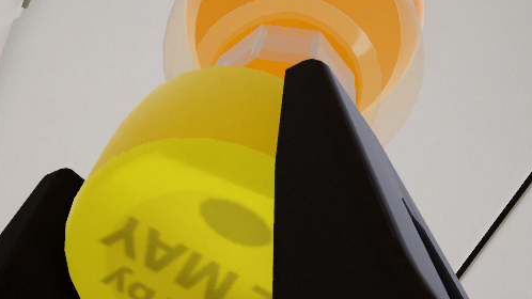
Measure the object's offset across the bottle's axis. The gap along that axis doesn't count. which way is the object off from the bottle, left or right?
left
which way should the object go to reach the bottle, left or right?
right
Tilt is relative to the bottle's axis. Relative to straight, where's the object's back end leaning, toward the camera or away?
It's leaning away from the camera.
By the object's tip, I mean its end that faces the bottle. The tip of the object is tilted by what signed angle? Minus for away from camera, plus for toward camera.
+5°
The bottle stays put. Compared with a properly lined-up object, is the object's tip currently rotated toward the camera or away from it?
The tip is rotated 5° toward the camera.
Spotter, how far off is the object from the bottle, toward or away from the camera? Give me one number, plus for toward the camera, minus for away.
+1 mm
